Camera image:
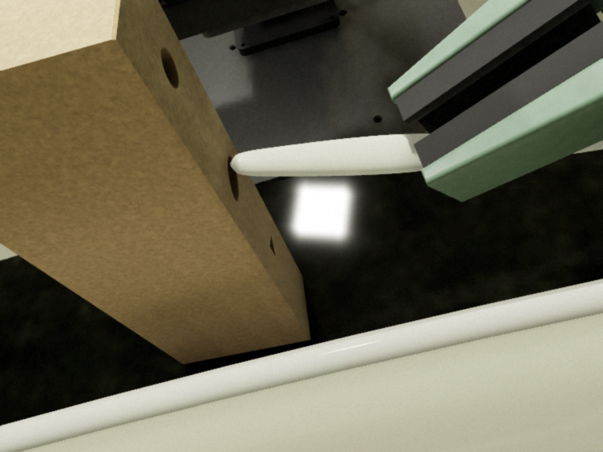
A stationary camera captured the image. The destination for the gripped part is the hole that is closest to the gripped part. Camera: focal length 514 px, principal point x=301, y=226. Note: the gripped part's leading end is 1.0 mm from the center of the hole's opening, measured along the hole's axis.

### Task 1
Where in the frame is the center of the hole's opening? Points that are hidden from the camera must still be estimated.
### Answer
x=233, y=178
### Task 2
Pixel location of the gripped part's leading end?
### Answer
x=230, y=164
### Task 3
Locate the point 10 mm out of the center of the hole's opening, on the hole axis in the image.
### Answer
x=267, y=169
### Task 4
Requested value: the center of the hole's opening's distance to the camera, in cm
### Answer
14.5 cm
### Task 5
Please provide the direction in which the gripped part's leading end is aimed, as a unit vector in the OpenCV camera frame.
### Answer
[-0.98, 0.09, -0.18]
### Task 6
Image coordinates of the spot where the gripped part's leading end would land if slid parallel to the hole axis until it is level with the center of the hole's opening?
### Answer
x=227, y=165
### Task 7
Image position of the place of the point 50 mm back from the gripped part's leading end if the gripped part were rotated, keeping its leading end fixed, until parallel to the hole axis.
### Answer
x=414, y=120
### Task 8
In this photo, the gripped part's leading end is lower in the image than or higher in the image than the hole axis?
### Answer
Higher
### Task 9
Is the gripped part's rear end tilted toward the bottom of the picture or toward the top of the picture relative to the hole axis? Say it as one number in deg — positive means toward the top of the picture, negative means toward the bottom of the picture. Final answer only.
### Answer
-9
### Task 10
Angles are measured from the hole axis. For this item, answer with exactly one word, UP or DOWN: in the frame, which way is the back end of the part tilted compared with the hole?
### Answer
DOWN
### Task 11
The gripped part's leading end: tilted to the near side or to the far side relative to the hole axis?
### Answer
Near side
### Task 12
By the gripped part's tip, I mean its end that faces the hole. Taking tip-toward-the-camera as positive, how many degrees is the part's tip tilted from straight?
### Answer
17 degrees
